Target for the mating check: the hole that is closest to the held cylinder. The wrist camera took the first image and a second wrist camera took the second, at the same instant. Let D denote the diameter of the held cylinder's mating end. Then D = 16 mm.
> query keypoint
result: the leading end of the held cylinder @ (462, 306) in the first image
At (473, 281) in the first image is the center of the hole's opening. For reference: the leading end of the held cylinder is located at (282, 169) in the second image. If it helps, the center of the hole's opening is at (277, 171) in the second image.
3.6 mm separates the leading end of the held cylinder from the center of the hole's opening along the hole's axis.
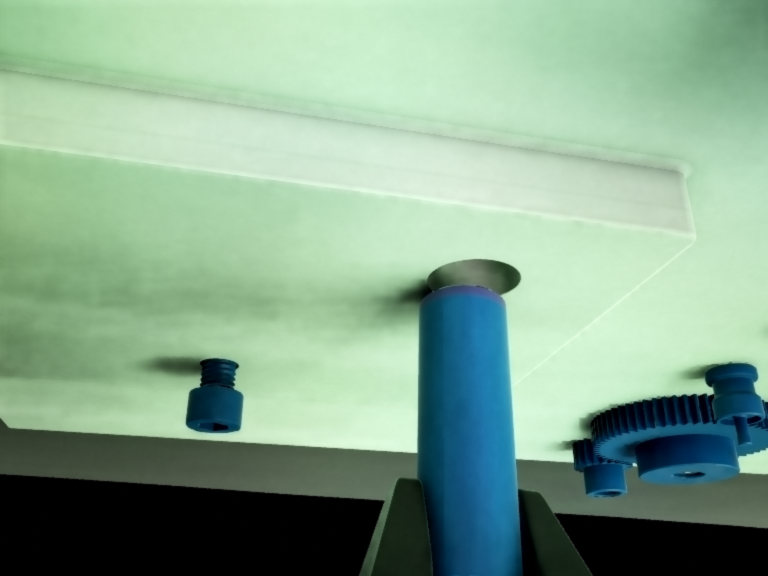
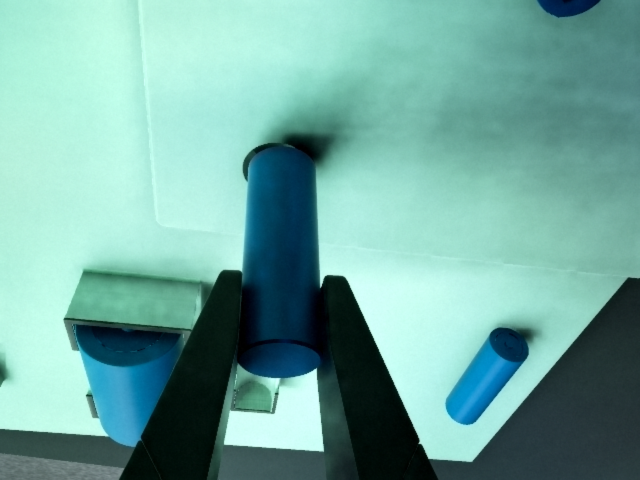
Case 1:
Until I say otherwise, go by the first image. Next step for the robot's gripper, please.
Swing the held cylinder's rear end 7° to the far side, pivoting on its leading end. Move the held cylinder 2 mm right and 3 mm to the near side. Then guide it straight in.
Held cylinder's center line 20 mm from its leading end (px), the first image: (464, 407)
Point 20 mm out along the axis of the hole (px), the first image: (478, 386)
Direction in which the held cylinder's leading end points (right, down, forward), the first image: [0.04, -0.85, 0.53]
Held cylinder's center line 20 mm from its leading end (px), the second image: (281, 235)
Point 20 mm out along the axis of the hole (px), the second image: (271, 228)
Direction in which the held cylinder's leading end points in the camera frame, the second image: [-0.03, -0.79, 0.61]
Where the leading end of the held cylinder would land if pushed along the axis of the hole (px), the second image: (283, 160)
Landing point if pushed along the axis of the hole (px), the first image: (461, 288)
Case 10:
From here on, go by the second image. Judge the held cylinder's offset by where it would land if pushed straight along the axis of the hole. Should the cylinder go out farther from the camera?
Yes
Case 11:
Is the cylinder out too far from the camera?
No
